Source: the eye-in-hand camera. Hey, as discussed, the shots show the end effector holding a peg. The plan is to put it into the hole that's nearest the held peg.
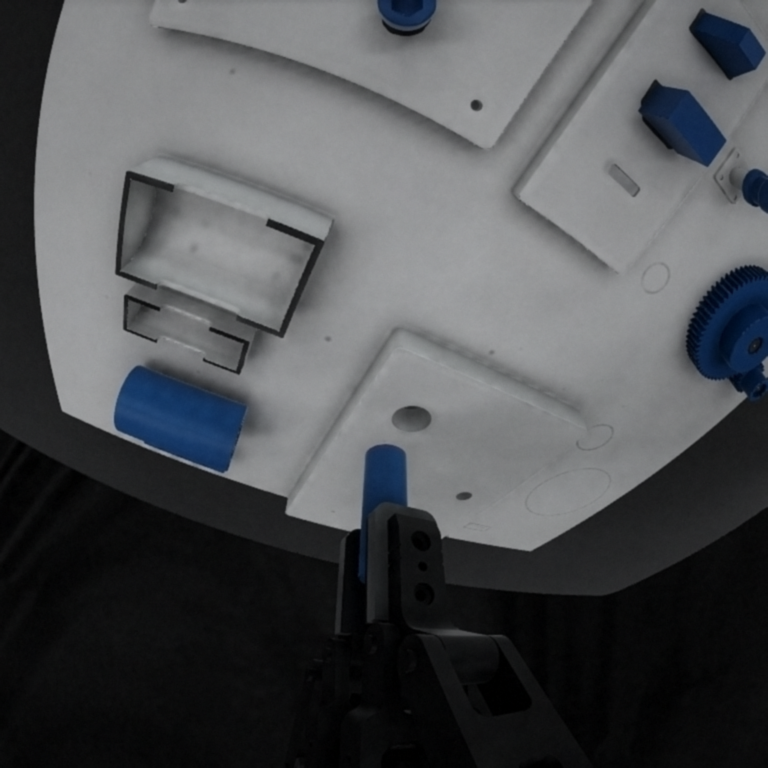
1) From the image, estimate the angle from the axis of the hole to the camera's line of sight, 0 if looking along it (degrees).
49°
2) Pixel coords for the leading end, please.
(385, 455)
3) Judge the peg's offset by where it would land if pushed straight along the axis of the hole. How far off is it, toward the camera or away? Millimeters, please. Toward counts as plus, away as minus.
+2.6 mm
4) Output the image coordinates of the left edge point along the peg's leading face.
(365, 455)
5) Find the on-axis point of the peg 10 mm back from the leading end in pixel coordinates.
(385, 477)
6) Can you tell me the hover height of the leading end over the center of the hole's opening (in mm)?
20.7 mm
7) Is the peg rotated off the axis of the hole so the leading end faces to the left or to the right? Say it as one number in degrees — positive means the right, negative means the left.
-1
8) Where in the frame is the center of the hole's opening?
(411, 419)
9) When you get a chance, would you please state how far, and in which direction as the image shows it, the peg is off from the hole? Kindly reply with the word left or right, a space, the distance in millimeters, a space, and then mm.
left 10.4 mm
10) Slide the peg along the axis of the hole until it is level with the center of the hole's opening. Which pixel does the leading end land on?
(386, 415)
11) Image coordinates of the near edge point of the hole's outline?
(411, 406)
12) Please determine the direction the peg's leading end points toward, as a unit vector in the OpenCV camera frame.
[0.02, -0.68, 0.73]
